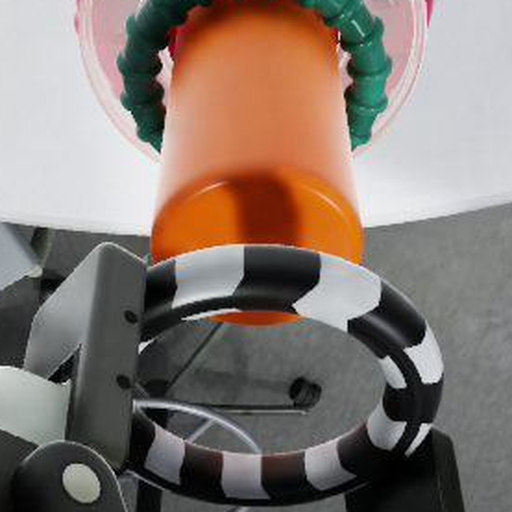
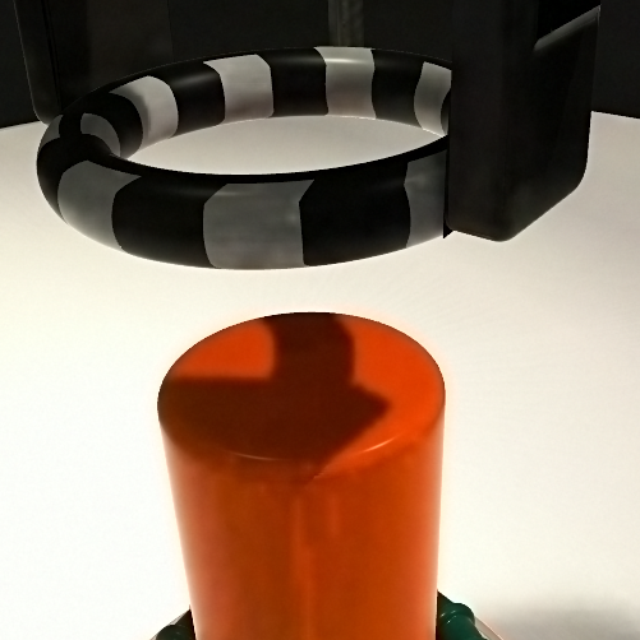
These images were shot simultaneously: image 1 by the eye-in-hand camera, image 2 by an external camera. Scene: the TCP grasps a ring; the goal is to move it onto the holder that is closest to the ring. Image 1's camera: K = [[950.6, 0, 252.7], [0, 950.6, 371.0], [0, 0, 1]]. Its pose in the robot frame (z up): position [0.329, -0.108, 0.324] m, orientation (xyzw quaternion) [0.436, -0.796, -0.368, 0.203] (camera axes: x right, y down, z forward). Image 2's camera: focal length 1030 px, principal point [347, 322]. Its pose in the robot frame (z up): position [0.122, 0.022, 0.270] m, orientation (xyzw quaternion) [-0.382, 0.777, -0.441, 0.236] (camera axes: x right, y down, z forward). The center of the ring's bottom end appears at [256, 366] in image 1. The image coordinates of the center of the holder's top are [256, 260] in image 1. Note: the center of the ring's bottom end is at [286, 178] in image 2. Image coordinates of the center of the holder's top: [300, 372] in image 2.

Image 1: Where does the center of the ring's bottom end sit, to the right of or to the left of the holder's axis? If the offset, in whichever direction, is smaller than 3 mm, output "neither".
neither

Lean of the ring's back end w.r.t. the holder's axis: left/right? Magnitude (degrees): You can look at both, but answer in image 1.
left, 1 deg

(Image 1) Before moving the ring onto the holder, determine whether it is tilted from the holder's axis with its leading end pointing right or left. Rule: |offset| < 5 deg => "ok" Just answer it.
ok

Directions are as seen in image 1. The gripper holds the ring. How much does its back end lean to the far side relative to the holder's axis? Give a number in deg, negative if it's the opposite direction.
0

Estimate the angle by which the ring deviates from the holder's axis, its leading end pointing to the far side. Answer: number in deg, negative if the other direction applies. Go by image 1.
0

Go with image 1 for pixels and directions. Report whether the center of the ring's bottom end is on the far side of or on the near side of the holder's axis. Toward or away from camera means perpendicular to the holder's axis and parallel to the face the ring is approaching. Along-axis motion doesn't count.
near side

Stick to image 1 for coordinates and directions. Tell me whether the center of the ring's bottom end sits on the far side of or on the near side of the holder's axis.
near side
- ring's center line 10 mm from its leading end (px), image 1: [256, 413]
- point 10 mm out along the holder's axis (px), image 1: [256, 298]
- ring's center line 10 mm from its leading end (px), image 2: [281, 102]
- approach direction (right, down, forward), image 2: [0.03, 0.87, 0.50]
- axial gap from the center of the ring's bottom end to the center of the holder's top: 28 mm
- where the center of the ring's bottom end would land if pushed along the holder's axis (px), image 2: [298, 364]
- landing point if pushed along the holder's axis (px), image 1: [255, 251]

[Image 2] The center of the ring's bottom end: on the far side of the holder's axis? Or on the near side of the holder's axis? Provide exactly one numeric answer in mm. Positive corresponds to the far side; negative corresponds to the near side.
2

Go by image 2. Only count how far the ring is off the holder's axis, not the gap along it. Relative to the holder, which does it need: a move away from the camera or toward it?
toward
